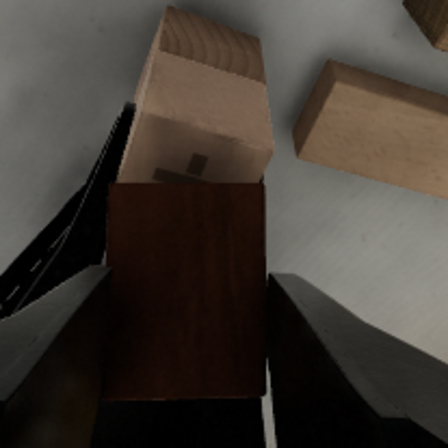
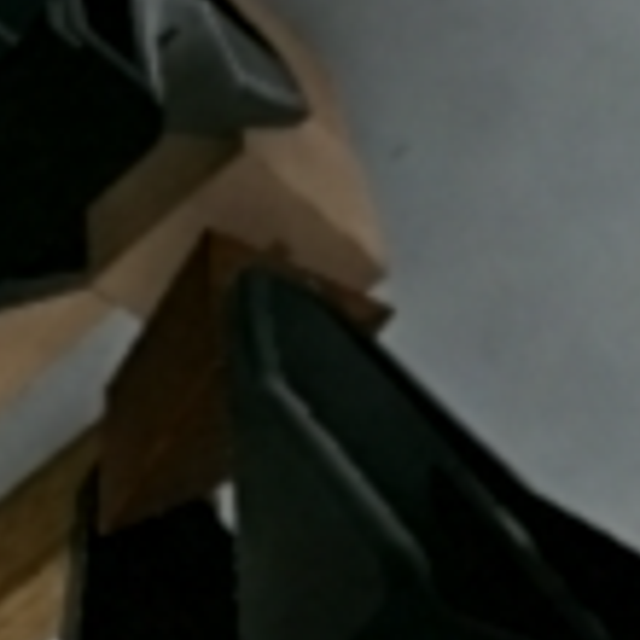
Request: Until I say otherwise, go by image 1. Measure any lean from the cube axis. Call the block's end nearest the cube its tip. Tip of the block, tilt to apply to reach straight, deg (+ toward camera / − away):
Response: -3°

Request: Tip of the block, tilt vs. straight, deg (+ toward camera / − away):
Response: 3°

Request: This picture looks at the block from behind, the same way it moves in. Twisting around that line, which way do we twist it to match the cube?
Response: Clockwise.

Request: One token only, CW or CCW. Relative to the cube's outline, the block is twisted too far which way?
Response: CCW
